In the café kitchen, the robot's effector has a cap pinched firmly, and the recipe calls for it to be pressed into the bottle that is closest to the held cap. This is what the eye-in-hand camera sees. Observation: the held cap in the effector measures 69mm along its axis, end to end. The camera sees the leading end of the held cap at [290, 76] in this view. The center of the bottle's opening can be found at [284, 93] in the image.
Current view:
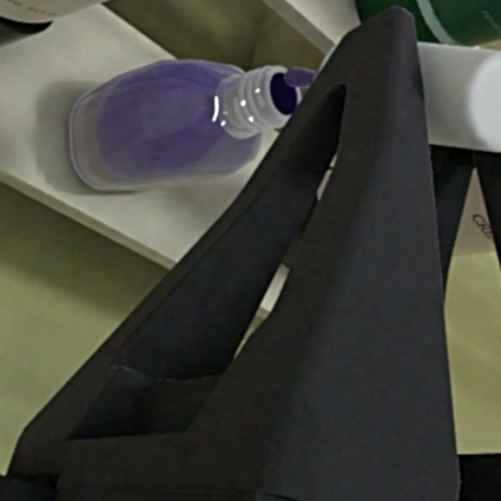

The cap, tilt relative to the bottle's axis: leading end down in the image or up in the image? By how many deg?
Up, 10°

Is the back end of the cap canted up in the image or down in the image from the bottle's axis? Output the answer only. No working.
Down

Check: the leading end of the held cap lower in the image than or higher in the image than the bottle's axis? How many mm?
Higher, 2.9 mm

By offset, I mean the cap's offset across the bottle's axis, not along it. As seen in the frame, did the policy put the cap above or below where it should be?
Above

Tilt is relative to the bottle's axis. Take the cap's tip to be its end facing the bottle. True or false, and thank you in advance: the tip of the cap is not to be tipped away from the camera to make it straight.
True

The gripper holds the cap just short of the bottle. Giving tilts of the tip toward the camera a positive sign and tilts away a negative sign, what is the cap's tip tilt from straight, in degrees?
-29°

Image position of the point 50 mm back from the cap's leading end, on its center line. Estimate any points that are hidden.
[430, 93]

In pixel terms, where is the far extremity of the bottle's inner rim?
[296, 89]

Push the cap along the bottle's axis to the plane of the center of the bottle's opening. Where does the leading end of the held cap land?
[280, 79]

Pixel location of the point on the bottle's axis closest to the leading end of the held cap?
[294, 90]
